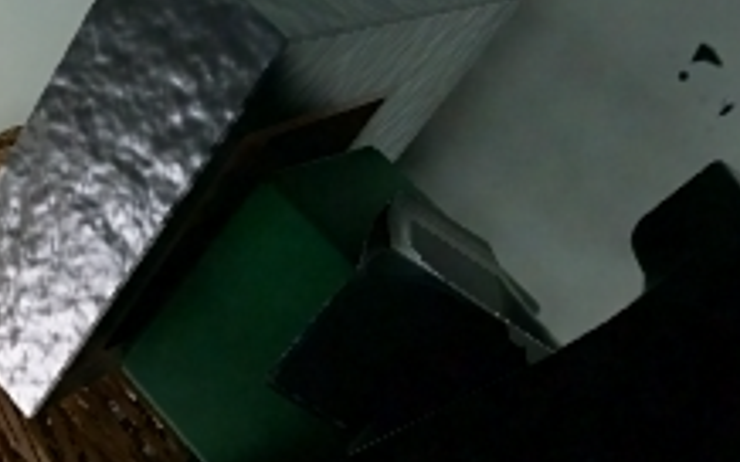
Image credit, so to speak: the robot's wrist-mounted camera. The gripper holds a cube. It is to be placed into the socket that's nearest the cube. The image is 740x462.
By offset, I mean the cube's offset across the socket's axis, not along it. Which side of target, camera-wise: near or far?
Far.

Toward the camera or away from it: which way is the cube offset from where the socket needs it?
Away

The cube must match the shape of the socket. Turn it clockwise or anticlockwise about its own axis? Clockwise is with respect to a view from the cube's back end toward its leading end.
anticlockwise

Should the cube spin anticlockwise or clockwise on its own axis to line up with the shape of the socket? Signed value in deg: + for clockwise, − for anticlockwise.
-7.1

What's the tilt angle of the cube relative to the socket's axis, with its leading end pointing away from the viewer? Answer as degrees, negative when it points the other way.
-0.3

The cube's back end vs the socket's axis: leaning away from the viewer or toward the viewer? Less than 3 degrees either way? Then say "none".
none

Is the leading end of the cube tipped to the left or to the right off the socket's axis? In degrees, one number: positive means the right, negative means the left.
0.2

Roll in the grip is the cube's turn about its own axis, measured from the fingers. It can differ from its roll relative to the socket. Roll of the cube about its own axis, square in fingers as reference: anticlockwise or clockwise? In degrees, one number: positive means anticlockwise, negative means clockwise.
-0.8
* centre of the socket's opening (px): [252, 217]
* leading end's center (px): [251, 244]
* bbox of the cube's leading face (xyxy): [111, 141, 372, 363]
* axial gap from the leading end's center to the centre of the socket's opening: 1.2 mm
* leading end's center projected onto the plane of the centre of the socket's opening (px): [247, 239]
